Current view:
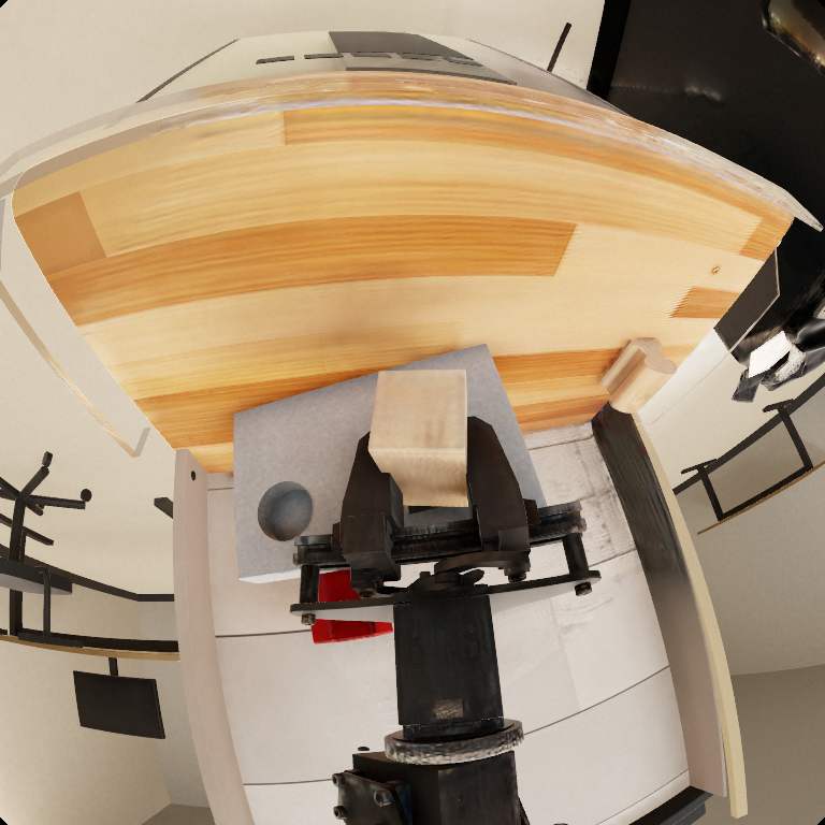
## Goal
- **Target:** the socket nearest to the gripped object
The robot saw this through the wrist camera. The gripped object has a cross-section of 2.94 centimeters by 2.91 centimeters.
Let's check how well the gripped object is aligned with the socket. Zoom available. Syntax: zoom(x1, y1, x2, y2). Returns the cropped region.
zoom(310, 370, 520, 580)
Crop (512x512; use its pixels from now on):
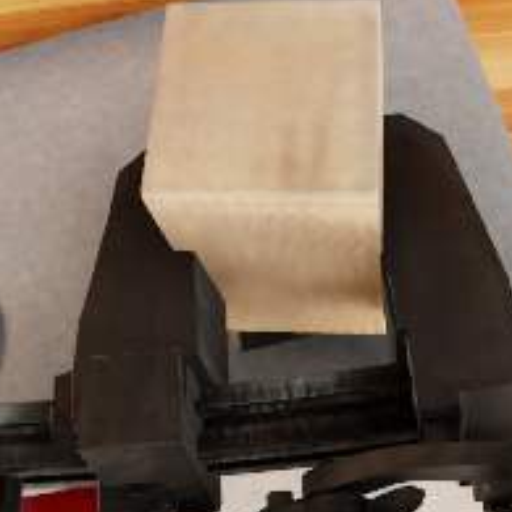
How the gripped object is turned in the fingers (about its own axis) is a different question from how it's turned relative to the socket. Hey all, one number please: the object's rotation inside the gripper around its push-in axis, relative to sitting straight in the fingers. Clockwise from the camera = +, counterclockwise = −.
9.0°
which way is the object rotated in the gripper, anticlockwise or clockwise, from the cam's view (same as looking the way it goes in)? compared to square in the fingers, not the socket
clockwise
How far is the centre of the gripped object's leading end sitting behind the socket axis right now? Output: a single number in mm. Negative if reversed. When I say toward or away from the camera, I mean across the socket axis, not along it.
-1.8
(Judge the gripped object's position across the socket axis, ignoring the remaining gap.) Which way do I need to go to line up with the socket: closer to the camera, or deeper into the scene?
Deeper into the scene.
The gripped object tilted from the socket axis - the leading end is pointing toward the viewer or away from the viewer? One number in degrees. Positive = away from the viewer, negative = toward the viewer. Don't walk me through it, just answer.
-0.4
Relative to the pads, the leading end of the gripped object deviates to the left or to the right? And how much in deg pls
left, 0.3°
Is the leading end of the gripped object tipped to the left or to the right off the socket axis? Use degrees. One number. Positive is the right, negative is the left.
-1.1
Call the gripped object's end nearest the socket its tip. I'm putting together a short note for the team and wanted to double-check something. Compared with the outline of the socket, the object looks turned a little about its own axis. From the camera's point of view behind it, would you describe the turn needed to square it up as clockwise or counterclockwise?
Counterclockwise
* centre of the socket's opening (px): (297, 256)
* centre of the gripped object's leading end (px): (307, 256)
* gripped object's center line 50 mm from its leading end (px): (275, 131)
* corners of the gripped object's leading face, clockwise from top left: (235, 183), (388, 183), (385, 335), (222, 331)
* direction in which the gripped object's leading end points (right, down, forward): [0.14, 0.48, 0.86]
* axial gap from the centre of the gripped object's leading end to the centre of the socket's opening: 3.1 mm
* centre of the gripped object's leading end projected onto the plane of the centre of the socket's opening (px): (309, 262)
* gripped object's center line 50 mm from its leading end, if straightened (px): (269, 136)
